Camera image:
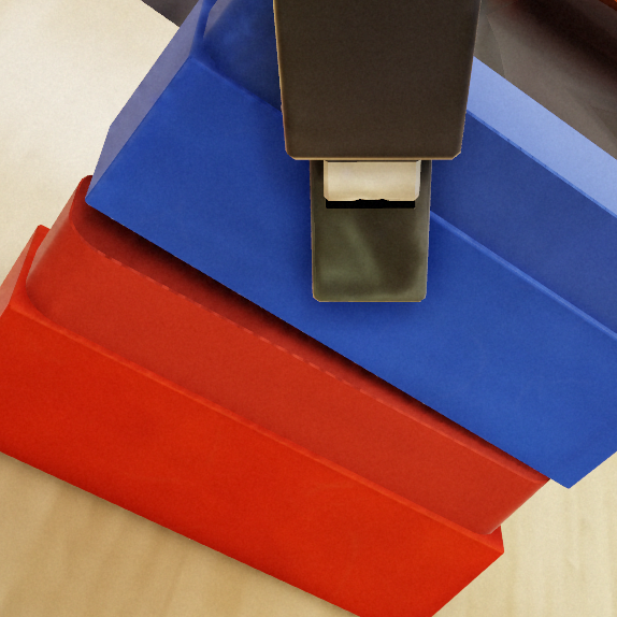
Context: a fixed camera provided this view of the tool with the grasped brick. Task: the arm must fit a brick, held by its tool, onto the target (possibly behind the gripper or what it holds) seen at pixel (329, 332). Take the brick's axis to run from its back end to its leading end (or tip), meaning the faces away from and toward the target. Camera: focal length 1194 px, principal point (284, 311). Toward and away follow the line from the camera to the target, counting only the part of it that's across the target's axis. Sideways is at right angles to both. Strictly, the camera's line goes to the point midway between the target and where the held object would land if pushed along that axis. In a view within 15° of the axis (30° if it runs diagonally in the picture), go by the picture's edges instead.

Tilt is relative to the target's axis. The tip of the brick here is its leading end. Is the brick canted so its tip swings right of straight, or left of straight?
Left
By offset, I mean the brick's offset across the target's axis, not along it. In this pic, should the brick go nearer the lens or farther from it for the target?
Nearer
